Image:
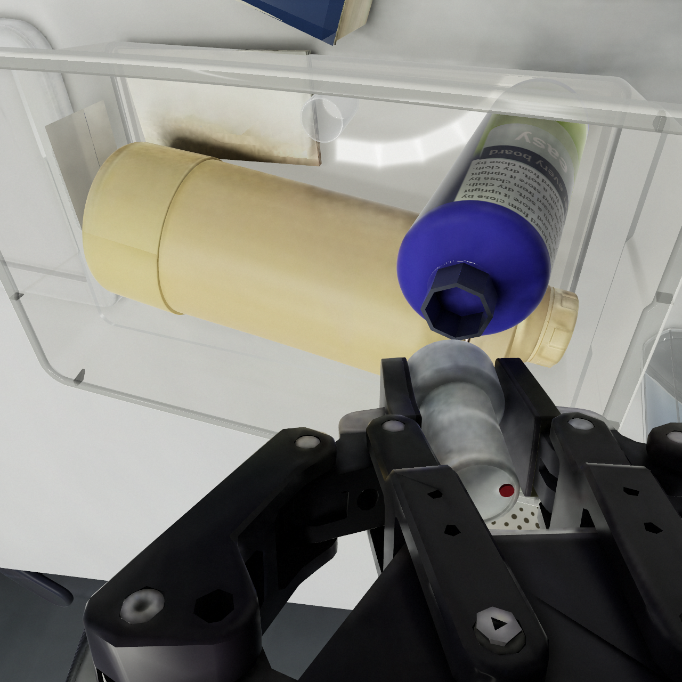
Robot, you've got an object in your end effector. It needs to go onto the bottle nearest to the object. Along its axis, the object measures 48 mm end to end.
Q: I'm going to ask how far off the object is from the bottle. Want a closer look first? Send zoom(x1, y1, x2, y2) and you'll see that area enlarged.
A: zoom(250, 250, 570, 570)
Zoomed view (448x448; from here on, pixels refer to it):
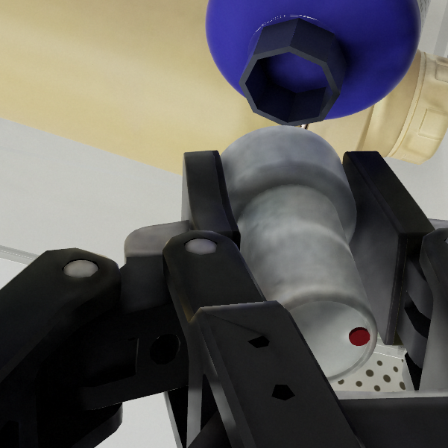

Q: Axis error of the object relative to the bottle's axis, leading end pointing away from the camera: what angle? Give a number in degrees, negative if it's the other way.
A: 17

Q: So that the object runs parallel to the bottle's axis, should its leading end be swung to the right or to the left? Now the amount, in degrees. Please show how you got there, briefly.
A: Leading end at (275, 185)
30 mm back along its center line: (305, 272)
If it were straight, that would be at (244, 296)
The difference has a component of 51.7 px to the right
At about 5.78 px/mm, that's 51.7 / 5.78 = 8.9 mm
Its rear end leans asin(8.9 / 30) = 17° that way, so its leading end points to the left
Final answer: right, 17 deg

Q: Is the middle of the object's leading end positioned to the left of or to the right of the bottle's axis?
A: right

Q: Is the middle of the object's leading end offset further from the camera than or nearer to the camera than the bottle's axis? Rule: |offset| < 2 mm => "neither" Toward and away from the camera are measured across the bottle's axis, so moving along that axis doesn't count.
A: further
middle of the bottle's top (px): (288, 88)
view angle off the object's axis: 32 deg
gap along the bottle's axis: 26.4 mm
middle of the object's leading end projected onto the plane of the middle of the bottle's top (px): (297, 108)
